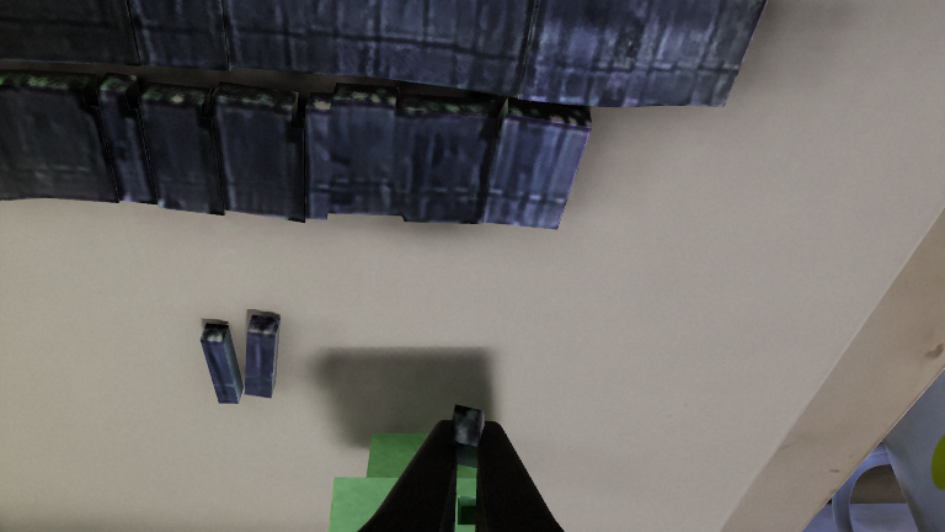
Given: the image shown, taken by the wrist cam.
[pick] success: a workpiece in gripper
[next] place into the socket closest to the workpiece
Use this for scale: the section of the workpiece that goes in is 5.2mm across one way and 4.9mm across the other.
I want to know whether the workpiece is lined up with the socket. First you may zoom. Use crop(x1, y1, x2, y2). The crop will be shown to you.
crop(370, 302, 600, 532)
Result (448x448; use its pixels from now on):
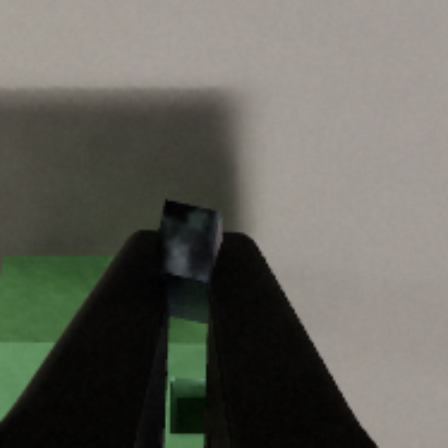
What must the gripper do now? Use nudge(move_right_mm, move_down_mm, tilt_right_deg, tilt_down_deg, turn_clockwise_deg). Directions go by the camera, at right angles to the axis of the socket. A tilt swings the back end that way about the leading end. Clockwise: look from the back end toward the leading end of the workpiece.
nudge(-0.8, 4.0, 1, -5, -11)
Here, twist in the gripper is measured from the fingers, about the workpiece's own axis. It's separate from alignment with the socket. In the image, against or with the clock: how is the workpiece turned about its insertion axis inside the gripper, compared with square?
with the clock
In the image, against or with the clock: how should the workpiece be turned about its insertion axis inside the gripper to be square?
against the clock
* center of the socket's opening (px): (197, 406)
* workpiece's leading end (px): (190, 290)
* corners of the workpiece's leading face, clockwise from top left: (168, 255), (223, 266), (212, 325), (156, 314)
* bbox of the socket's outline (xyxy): [169, 378, 226, 434]
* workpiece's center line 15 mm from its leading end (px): (176, 258)
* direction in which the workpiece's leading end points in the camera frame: [0.06, 0.39, 0.92]
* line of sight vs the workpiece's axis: 10 degrees
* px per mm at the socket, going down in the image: 10.0
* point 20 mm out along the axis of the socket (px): (188, 368)
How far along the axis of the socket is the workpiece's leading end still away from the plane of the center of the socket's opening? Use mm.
Hard to tell when looking along the axis: about 22 to 39 mm. A side view would settle it.
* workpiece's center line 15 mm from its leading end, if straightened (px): (181, 241)
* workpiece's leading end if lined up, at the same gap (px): (180, 338)
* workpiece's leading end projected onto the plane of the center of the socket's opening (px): (205, 366)
